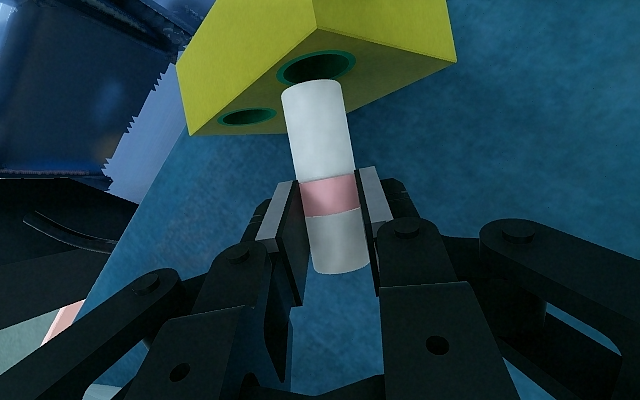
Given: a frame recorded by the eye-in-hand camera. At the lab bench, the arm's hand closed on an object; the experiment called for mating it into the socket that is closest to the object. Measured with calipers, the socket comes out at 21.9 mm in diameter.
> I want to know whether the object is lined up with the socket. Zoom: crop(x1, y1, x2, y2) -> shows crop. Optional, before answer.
crop(150, 0, 460, 310)
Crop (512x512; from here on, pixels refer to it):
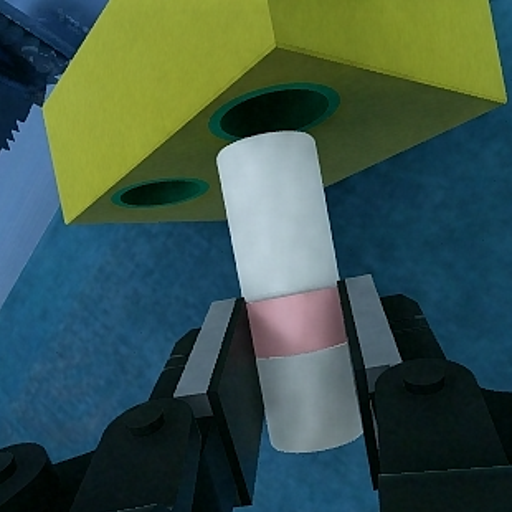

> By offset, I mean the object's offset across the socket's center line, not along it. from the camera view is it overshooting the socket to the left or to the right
to the left

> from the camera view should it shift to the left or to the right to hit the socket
to the right

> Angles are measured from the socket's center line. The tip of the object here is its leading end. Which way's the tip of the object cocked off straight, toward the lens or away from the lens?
Toward

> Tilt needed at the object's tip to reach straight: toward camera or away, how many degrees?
Away, 3°

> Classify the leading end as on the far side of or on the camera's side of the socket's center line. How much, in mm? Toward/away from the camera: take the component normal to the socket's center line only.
0 mm
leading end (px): [265, 147]
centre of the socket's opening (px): [274, 115]
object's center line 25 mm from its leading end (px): [287, 270]
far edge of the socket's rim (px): [277, 135]
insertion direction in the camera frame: [-0.19, -0.98, -0.01]
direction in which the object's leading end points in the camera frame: [-0.18, -0.98, -0.06]
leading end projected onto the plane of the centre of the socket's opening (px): [259, 119]
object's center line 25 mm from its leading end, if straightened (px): [288, 270]
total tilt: 3 degrees
